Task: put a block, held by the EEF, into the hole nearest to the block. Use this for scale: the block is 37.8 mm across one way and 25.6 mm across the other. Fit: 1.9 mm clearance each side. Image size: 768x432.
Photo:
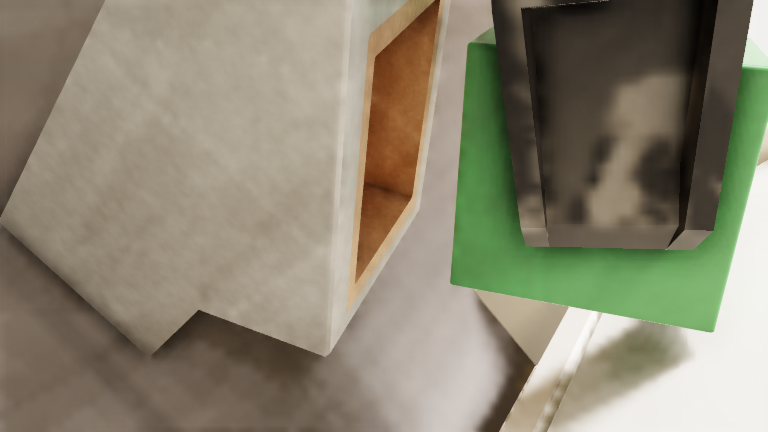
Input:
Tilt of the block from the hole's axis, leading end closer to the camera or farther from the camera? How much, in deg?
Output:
2 deg farther
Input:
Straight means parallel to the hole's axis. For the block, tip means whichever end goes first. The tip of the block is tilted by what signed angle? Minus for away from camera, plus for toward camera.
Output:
-2°
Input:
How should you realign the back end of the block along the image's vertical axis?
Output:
Tilt it down
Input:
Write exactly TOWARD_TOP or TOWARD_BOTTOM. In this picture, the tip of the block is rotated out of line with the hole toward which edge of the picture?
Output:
TOWARD_BOTTOM
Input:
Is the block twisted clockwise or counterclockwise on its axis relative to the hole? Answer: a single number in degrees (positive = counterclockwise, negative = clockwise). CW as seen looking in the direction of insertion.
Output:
-11
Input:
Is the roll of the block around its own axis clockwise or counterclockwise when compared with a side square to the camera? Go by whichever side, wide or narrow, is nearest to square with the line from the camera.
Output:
counterclockwise
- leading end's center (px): [475, 148]
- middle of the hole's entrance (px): [397, 141]
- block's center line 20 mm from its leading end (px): [602, 164]
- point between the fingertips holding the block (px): [610, 213]
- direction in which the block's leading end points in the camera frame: [-0.95, -0.15, 0.29]
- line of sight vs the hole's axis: 75 deg
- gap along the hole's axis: 13 mm
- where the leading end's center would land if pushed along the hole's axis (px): [400, 127]
